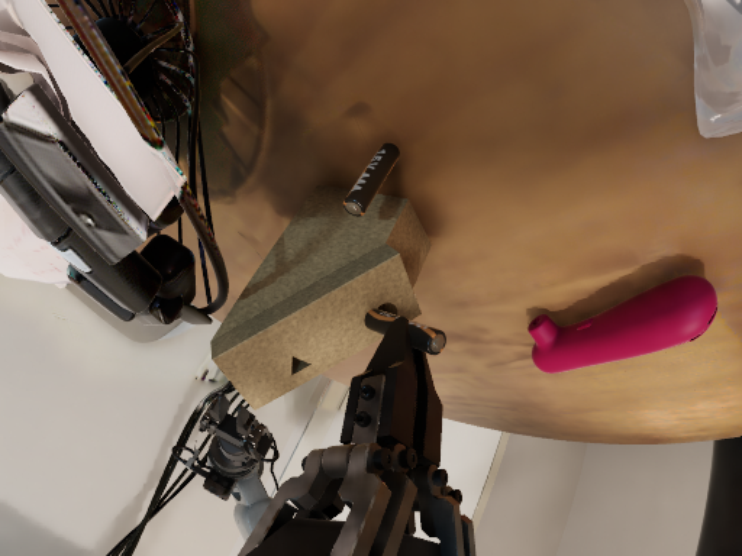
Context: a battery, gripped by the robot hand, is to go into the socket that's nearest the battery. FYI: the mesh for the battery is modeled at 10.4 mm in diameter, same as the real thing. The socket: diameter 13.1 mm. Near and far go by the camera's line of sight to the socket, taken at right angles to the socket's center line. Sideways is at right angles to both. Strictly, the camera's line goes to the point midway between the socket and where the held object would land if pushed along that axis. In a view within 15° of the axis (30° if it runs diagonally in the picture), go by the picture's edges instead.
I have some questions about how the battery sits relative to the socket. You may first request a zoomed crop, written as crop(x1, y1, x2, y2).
crop(310, 250, 460, 400)
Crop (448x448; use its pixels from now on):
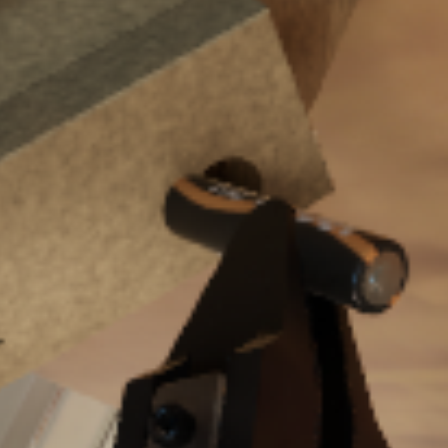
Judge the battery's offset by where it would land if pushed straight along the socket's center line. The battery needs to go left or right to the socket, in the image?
Right
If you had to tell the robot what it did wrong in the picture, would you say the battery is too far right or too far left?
I'd say it's too far left.
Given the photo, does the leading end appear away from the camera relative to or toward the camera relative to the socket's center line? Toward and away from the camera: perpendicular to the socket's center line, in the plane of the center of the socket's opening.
toward
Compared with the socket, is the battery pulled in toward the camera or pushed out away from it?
Pulled in
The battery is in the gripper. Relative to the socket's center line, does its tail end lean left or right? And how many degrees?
right, 18°
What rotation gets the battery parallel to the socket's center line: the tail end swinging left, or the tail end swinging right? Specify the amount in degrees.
left, 18°
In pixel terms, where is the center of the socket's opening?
(226, 193)
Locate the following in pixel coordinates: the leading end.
(186, 205)
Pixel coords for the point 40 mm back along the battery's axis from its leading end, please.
(364, 271)
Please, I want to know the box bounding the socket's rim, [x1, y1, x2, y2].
[190, 157, 263, 229]
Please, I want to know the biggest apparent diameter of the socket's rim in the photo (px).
80 px
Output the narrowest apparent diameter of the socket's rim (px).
63 px
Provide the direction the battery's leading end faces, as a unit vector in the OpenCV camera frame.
[-0.58, -0.14, 0.80]
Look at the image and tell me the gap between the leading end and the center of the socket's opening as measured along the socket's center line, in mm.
2.9 mm
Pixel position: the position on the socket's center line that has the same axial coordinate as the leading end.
(234, 202)
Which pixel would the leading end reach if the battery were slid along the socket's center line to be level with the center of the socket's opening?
(179, 196)
